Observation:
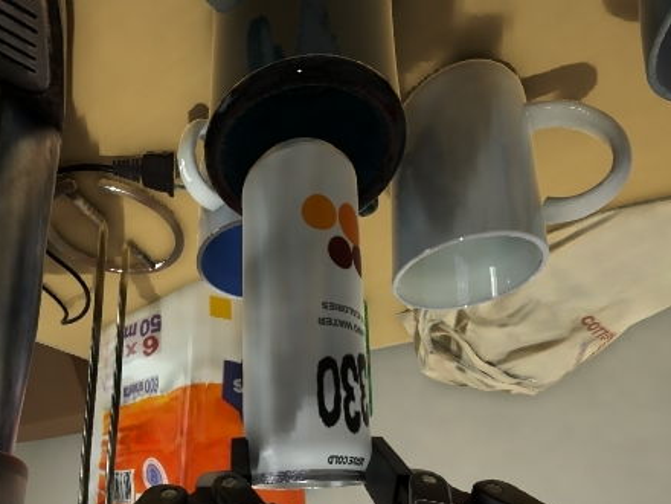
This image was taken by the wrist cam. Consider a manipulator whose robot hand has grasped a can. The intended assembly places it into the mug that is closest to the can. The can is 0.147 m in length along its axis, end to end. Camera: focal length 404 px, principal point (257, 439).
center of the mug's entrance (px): (301, 166)
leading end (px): (298, 179)
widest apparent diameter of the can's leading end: 98 px
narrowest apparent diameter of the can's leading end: 76 px
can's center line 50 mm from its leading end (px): (302, 273)
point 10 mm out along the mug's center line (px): (302, 182)
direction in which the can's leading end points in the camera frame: [-0.03, -0.98, 0.18]
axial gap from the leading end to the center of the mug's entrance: 21.4 mm
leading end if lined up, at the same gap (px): (302, 202)
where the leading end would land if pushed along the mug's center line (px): (297, 141)
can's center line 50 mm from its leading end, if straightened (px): (299, 274)
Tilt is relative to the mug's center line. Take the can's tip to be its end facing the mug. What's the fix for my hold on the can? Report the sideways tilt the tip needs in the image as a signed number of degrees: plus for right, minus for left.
2°
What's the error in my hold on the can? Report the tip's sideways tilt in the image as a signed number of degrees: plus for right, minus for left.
-2°
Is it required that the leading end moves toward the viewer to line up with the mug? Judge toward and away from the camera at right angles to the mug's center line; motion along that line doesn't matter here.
no
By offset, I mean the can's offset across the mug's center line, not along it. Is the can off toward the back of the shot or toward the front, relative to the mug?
Toward the front
